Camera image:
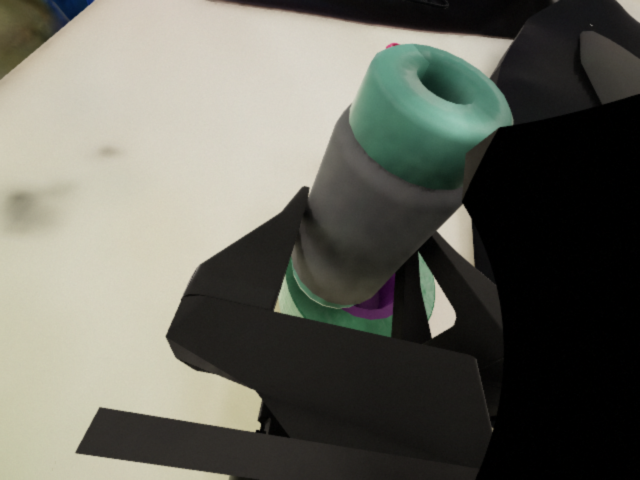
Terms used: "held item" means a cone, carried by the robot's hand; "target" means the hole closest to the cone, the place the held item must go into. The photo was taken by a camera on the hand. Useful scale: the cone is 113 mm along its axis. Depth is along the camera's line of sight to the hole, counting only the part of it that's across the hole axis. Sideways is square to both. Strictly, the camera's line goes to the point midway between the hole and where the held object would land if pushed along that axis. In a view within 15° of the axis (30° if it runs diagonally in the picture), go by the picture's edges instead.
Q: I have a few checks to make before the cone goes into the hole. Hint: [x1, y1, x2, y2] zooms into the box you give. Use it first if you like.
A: [170, 10, 550, 390]
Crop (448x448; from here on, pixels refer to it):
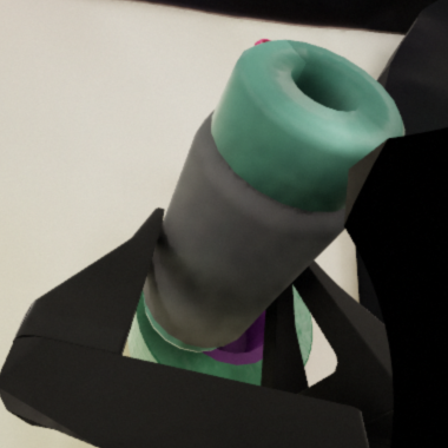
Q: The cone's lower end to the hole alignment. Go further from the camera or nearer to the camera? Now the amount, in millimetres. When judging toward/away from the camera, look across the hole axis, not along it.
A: 20 mm further
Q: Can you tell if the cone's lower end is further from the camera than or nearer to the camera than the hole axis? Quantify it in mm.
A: 20 mm nearer
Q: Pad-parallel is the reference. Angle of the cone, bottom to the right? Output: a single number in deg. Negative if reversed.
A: 1
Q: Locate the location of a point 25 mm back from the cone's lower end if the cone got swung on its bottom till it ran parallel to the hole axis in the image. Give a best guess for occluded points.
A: (206, 278)
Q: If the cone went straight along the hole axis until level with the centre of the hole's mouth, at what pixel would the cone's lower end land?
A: (185, 315)
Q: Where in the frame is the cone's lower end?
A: (191, 303)
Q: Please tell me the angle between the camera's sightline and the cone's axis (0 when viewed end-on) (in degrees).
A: 29
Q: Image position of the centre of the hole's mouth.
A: (227, 305)
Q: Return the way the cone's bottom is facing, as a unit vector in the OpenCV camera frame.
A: [-0.21, 0.49, 0.84]
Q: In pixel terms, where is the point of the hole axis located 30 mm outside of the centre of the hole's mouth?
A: (248, 279)
